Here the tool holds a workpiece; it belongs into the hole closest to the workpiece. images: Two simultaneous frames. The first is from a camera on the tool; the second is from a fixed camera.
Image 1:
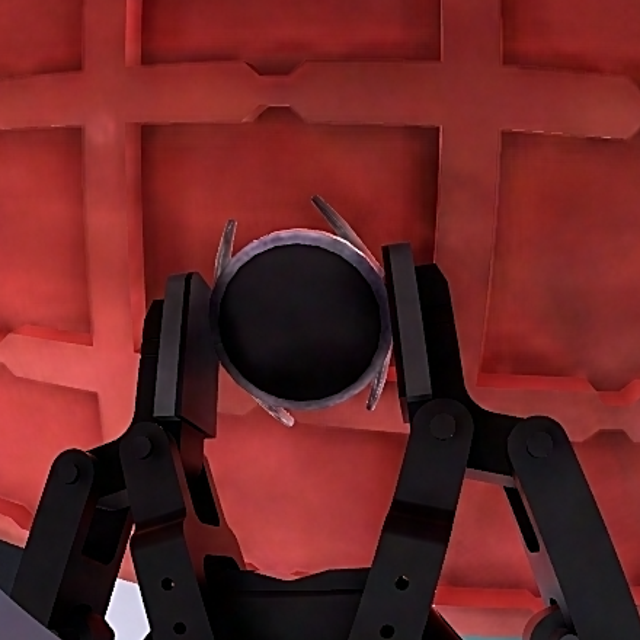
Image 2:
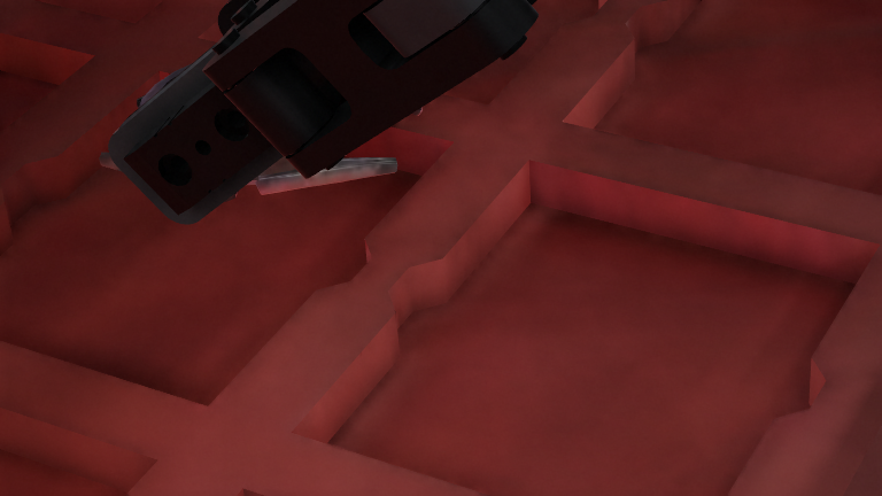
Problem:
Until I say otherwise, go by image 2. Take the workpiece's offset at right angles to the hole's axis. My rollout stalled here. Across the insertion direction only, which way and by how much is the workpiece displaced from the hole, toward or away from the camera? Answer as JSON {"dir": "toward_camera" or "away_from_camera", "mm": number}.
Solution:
{"dir": "away_from_camera", "mm": 1.2}
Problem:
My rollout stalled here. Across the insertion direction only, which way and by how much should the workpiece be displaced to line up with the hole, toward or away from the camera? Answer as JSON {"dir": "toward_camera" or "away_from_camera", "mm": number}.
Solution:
{"dir": "toward_camera", "mm": 1.2}
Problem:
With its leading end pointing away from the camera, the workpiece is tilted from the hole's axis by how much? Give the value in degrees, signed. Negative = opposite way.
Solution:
-4.5
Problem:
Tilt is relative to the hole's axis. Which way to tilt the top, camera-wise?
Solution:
Toward the camera.
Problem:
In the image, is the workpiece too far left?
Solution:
No
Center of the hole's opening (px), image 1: (272, 250)
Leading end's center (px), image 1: (303, 314)
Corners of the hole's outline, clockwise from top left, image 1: (124, 107), (443, 108), (423, 396), (133, 364)
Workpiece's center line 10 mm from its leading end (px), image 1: (298, 324)
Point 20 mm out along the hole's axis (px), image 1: (253, 266)
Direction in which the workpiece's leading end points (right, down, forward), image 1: [0.20, -0.14, 0.97]
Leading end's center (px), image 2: (264, 144)
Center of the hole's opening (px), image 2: (180, 219)
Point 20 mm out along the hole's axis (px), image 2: (166, 133)
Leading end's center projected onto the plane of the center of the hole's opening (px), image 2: (271, 203)
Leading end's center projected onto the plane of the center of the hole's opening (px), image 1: (312, 299)
